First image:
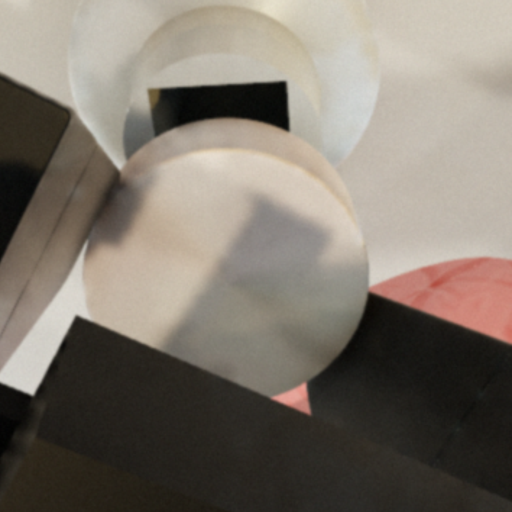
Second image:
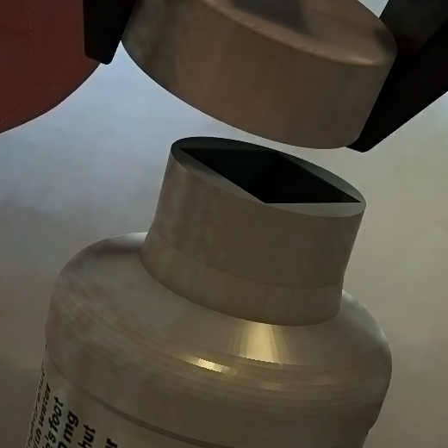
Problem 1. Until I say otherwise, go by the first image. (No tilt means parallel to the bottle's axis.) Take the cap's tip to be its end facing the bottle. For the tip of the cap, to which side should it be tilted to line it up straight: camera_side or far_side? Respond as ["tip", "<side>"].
["tip", "camera_side"]
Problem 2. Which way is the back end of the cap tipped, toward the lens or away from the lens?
Toward the lens
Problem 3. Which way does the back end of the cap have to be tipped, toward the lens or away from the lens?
Away from the lens
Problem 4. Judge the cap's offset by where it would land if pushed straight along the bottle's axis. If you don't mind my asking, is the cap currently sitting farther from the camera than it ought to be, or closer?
farther
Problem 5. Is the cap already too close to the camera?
No
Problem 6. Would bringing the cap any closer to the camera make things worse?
No
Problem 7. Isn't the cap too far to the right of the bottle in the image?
Yes
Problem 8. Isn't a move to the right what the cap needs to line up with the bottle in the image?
No
